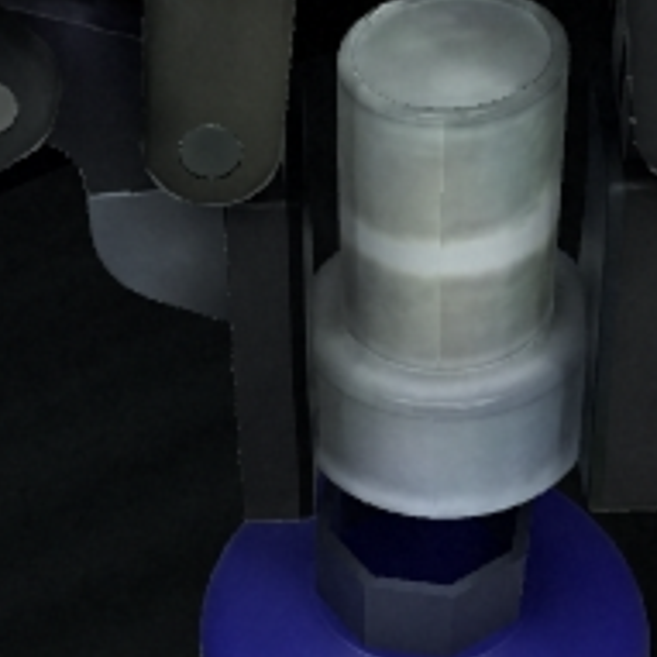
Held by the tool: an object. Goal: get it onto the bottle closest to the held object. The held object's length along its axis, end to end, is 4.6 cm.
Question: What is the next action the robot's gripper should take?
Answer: Tilt the object's top 4 degrees to the near side, pivoting on its leading end. Shift the object 1.2 mm left and 2.7 mm to the near side. Then push it straight on.
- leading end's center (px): [442, 414]
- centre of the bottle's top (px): [424, 509]
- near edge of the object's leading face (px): [436, 520]
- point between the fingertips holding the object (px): [443, 450]
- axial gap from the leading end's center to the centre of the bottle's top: 12.7 mm
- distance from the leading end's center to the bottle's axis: 3.0 mm
